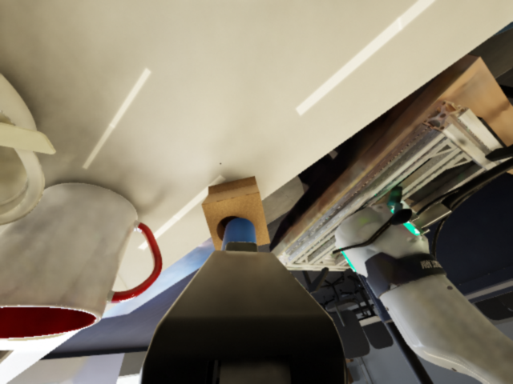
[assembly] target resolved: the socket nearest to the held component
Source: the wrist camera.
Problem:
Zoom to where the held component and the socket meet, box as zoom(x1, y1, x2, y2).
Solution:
zoom(180, 200, 280, 300)
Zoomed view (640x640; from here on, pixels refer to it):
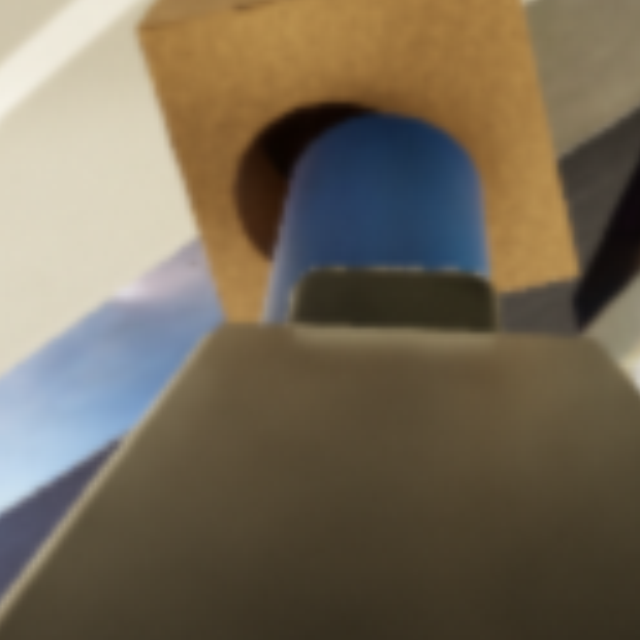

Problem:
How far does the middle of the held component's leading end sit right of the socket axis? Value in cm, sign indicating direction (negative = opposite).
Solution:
0.8

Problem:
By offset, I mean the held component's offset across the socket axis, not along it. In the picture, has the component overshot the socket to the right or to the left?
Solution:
It has overshot to the right.

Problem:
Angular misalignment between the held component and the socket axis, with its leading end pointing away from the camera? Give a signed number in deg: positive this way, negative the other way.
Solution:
-3.7

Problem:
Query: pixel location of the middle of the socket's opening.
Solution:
(336, 195)

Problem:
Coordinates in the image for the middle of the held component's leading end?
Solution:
(386, 199)

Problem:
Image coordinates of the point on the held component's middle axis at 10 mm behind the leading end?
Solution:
(384, 234)

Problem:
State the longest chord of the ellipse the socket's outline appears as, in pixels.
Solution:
203

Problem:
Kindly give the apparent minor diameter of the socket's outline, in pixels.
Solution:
182

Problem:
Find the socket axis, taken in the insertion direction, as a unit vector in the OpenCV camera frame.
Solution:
[-0.07, -0.26, 0.96]

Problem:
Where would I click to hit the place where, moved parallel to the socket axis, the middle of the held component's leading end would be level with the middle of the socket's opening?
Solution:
(386, 195)

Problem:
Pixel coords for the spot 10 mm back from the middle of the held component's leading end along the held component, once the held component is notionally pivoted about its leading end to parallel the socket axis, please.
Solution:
(385, 230)
